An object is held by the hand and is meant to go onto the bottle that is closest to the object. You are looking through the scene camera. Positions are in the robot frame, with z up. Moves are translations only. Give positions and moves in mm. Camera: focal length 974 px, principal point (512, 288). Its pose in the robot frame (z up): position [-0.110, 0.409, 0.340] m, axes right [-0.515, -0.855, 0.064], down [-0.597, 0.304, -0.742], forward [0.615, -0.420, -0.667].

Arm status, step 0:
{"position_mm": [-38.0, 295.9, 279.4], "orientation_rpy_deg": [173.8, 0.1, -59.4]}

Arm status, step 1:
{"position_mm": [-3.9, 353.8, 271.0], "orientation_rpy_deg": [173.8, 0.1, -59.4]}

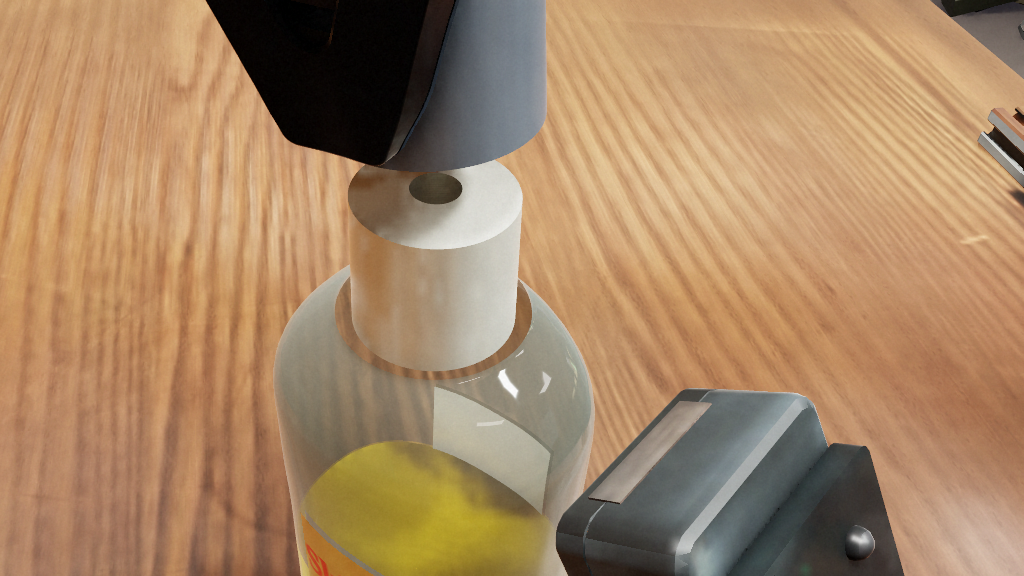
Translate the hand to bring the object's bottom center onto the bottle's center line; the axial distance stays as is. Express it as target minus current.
[-0.5, -0.4, 0.0]

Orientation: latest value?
[173.8, 0.1, -59.4]
